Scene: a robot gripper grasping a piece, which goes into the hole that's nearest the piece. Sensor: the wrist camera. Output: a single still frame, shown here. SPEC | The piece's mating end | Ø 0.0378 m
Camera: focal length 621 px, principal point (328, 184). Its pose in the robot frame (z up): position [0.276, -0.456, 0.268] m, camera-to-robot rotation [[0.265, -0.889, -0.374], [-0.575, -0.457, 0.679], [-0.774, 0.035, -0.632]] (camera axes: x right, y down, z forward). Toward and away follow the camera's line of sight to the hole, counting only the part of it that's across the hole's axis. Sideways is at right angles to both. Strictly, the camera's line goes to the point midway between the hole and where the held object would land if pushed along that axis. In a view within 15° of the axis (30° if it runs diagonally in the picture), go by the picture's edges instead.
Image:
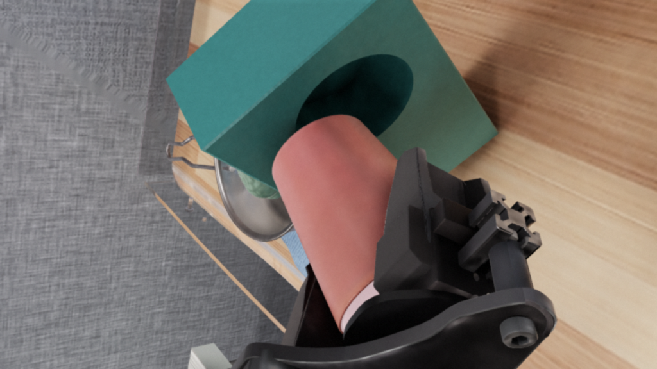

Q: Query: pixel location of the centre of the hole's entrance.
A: (355, 108)
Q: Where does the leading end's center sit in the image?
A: (319, 153)
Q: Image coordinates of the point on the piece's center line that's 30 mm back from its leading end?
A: (367, 225)
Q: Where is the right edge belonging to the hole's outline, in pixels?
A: (411, 70)
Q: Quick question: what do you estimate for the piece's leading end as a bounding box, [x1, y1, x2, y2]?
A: [271, 113, 365, 190]
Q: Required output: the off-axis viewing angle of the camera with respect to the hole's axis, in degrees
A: 55°
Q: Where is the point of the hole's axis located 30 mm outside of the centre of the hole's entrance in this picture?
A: (403, 175)
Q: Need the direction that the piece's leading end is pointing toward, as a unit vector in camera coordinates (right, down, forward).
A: [-0.46, -0.71, 0.53]
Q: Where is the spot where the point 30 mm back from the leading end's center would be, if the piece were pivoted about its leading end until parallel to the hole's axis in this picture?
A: (366, 227)
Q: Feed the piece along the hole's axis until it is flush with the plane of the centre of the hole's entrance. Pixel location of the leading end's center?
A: (305, 132)
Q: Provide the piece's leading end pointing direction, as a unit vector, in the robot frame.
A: [0.32, 0.95, 0.00]
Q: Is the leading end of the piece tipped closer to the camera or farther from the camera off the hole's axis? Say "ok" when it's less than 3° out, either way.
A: ok
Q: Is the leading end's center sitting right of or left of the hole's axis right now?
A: left
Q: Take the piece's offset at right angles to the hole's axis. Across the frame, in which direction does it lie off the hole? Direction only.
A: left
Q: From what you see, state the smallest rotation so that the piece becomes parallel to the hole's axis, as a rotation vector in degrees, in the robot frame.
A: [0, 0, -1]
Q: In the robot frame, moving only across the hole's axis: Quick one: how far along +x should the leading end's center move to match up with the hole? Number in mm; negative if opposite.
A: 10.3
